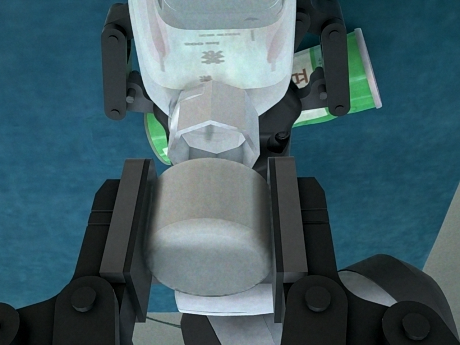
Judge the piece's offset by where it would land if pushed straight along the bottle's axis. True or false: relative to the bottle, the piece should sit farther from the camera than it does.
False
